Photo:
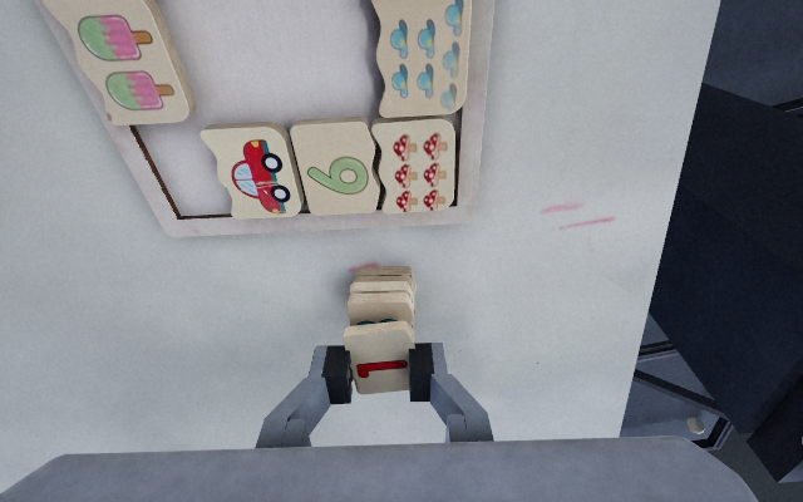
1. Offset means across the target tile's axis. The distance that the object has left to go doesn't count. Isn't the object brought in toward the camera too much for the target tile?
No
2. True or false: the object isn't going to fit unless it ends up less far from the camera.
True
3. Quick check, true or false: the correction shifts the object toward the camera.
True
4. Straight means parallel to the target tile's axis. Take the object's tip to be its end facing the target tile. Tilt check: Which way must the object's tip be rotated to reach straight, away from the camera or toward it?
The tip must be rotated 7.8° toward the camera.
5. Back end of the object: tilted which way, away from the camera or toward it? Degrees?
Toward the camera, 7.8°
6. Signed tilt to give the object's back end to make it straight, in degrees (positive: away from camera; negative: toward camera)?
+7.8°
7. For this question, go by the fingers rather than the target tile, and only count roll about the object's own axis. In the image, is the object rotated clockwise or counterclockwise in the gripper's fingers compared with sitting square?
counterclockwise
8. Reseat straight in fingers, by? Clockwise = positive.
+5.9°
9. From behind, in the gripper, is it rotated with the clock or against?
against
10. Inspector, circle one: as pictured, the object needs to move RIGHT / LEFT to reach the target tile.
Left
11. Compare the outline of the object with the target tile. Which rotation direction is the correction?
Clockwise
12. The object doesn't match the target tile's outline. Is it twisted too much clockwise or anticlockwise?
anticlockwise
